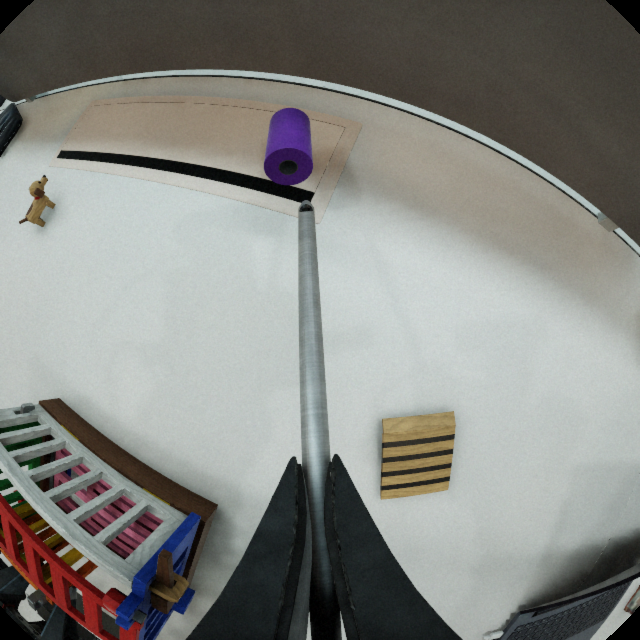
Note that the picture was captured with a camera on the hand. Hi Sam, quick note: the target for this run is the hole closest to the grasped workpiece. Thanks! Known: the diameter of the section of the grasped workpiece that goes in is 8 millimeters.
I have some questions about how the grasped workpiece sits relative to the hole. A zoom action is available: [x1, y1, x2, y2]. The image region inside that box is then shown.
[220, 120, 340, 240]
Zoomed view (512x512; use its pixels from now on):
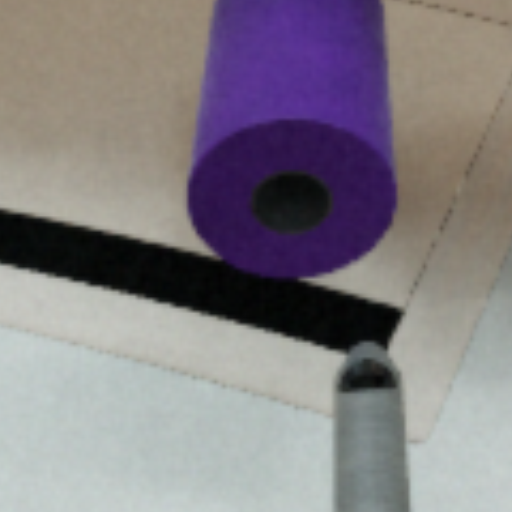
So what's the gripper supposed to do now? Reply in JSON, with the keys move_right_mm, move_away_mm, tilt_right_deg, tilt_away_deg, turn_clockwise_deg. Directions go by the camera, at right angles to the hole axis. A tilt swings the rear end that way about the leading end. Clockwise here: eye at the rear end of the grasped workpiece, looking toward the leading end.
{"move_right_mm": -9.6, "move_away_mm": 1.9, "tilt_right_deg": 1, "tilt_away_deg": 11, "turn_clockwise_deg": 0}
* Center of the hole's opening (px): [291, 202]
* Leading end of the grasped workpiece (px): [367, 356]
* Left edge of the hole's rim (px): [253, 203]
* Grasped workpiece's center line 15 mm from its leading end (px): [369, 427]
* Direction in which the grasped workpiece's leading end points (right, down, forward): [-0.05, -0.82, 0.57]
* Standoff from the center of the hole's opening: 34.5 mm
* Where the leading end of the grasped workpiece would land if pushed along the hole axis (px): [361, 190]
